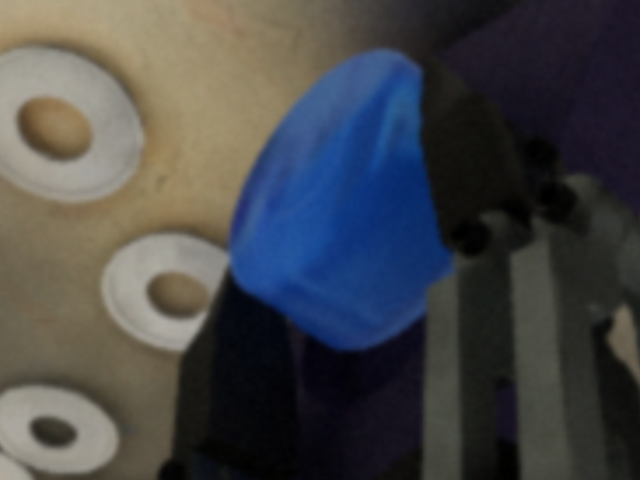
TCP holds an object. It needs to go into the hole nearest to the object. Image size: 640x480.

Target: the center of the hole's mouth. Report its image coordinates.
x=384, y=284
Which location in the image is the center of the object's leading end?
x=397, y=224
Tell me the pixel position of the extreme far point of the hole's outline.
x=344, y=254
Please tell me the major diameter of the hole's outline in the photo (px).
285
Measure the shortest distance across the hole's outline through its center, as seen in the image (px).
116
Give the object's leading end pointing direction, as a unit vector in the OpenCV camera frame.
[0.77, 0.47, 0.44]
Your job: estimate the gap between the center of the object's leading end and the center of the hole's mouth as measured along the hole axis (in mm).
5.5
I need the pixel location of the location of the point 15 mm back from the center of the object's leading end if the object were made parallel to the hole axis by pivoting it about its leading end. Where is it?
x=340, y=187
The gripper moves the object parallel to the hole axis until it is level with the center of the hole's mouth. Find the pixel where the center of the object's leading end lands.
x=417, y=238
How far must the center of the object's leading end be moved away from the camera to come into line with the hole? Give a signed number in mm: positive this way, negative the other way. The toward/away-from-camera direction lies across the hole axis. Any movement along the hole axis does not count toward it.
+1.1
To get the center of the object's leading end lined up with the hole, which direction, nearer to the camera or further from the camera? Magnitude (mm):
1.1 mm further
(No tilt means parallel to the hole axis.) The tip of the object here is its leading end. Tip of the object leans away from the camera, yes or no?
Yes
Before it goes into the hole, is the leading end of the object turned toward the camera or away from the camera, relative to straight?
away
